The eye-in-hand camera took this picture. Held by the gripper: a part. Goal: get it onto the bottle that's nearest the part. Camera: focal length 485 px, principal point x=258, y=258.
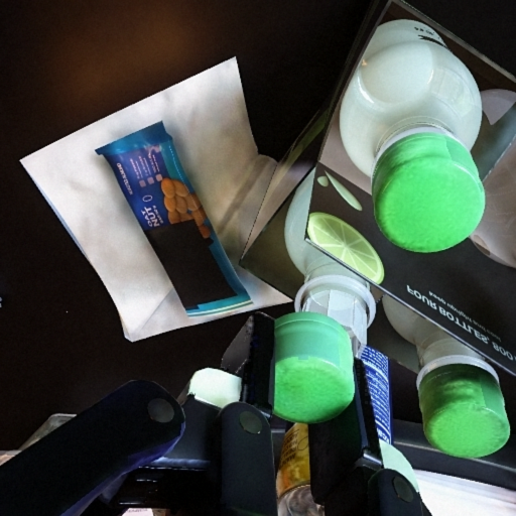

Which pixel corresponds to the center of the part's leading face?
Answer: x=305, y=346

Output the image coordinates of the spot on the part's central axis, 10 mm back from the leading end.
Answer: x=305, y=372

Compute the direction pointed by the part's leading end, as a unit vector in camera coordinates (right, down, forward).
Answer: [0.08, -0.53, 0.84]

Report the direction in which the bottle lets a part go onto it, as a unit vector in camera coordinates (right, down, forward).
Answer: [0.19, -0.52, 0.83]

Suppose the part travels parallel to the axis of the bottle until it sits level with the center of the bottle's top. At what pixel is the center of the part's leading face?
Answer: x=307, y=331

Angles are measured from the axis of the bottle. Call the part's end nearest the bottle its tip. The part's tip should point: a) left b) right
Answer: b

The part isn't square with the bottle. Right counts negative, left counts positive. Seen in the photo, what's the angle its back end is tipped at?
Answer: -7°

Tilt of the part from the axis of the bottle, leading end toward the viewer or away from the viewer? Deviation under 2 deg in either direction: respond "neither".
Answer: neither

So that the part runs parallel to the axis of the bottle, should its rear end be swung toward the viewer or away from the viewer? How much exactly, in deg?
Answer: 0 deg

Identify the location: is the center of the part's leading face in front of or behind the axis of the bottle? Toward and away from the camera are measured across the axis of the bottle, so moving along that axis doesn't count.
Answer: in front

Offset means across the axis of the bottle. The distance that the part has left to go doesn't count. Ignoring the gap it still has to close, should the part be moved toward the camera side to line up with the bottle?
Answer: No
